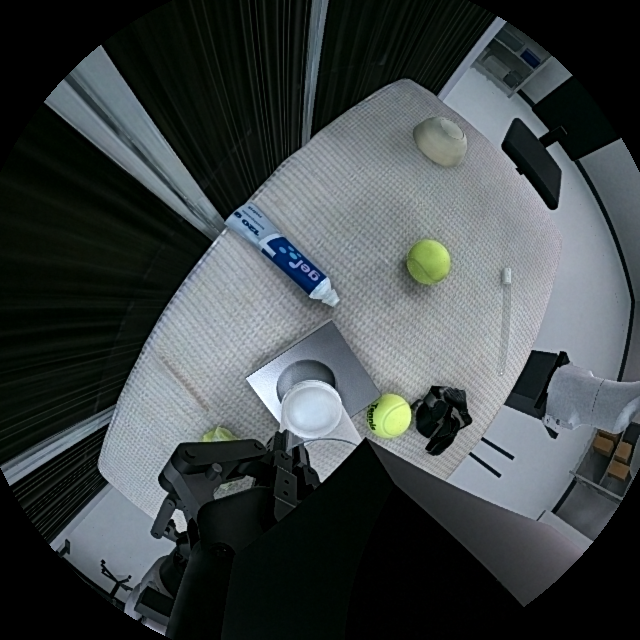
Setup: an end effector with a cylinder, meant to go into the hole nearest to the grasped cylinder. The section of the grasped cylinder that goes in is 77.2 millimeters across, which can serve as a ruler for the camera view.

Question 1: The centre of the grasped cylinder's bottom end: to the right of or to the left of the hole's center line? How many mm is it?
Right, 0.8 mm
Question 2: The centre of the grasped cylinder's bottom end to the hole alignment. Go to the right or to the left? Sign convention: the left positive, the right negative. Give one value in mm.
+0.8
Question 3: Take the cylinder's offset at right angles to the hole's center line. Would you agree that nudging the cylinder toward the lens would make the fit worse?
No
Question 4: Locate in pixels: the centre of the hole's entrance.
(307, 389)
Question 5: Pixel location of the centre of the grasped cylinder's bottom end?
(311, 408)
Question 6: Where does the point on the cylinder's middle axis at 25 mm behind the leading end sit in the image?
(313, 416)
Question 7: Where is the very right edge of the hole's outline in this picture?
(338, 384)
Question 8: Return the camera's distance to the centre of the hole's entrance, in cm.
31.3 cm
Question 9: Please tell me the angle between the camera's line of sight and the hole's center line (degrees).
18°
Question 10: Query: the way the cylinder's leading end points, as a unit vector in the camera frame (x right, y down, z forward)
[-0.10, -0.04, 0.99]
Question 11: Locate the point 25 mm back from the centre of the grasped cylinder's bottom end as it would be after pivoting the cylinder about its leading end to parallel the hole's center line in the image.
(312, 416)
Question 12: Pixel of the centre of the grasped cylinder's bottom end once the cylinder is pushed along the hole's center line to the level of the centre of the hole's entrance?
(311, 406)
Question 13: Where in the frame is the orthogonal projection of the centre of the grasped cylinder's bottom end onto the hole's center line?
(307, 391)
